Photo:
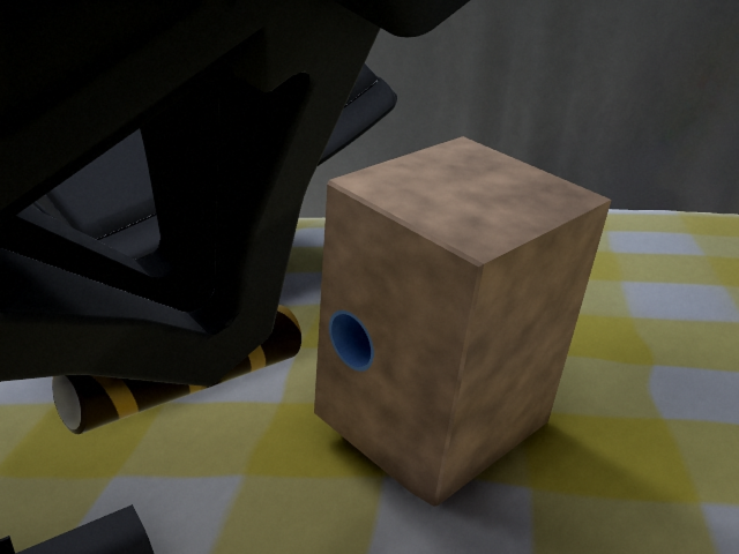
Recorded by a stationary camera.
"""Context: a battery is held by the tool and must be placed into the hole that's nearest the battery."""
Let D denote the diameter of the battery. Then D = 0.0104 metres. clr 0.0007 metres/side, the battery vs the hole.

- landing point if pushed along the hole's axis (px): (344, 303)
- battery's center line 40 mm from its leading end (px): (93, 393)
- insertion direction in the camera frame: [0.71, -0.32, 0.62]
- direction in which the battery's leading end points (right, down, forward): [0.67, -0.19, 0.72]
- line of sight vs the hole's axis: 55 deg
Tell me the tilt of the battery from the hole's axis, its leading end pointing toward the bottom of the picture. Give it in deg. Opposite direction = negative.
5
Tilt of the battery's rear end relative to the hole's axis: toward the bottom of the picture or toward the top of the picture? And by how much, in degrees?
up, 5 deg
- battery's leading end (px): (289, 329)
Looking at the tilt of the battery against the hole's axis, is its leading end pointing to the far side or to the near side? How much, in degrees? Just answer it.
far side, 8 deg
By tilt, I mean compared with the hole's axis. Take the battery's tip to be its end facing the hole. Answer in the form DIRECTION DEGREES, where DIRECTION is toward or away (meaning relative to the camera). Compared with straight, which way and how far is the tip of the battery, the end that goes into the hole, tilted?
away 8
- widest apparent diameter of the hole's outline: 57 px
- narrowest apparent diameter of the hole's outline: 33 px
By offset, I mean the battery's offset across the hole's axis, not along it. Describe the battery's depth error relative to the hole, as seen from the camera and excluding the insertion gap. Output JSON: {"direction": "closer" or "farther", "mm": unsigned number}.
{"direction": "closer", "mm": 3.8}
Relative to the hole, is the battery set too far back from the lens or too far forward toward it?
Too far forward toward the lens, 3.8 mm.
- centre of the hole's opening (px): (350, 340)
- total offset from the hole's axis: 8.3 mm
